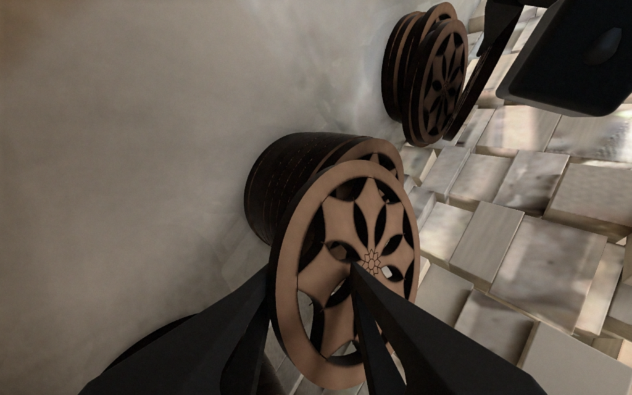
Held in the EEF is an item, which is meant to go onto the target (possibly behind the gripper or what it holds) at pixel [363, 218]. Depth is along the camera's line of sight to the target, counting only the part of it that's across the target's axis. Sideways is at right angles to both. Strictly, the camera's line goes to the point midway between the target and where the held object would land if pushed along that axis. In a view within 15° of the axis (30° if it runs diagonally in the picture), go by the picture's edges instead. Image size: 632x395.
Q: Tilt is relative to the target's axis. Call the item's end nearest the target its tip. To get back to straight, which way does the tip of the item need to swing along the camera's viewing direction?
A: Toward the camera
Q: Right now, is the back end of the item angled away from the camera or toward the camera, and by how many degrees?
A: Toward the camera, 13 degrees
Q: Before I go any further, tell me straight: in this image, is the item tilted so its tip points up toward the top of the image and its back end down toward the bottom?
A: No
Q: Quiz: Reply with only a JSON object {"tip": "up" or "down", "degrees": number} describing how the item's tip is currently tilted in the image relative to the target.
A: {"tip": "down", "degrees": 17}
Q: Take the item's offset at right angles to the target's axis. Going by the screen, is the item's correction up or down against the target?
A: The correction is up on the screen.
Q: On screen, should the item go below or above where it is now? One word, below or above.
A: above
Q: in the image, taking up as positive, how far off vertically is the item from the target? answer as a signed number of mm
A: -30.7 mm
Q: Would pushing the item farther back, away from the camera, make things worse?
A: No
